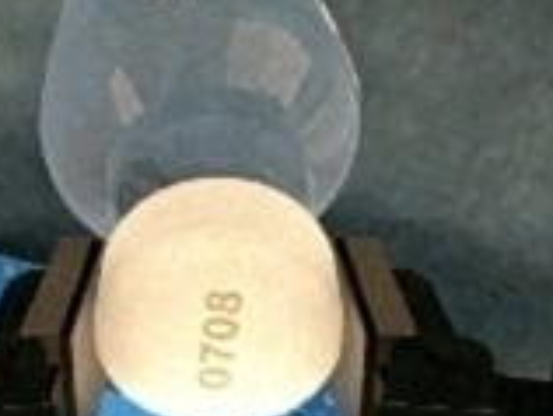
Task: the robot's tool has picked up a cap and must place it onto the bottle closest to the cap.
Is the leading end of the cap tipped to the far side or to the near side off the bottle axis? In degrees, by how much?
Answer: Far side, 2.6 degrees

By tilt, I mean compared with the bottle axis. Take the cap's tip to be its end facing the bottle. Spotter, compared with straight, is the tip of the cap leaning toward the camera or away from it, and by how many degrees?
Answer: Away from the camera, 2.6°

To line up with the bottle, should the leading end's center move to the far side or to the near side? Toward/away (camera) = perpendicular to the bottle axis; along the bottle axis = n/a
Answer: Near side

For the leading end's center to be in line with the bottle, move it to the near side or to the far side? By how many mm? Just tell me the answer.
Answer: Near side, 4.6 mm

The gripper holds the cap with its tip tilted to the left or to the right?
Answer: The tip is tilted to the right.

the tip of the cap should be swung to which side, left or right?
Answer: left

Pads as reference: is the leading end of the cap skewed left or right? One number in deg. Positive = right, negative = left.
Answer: -0.2

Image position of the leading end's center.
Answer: (218, 274)

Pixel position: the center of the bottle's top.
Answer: (216, 234)

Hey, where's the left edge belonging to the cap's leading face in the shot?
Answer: (104, 284)

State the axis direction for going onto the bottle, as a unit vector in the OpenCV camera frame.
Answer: [-0.09, -0.56, 0.82]

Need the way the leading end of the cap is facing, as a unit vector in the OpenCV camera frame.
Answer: [-0.01, -0.53, 0.85]

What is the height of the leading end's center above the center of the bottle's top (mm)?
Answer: 4.2 mm

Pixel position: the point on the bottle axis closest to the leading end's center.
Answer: (218, 250)

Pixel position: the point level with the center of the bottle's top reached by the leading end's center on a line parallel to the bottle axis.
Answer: (216, 258)
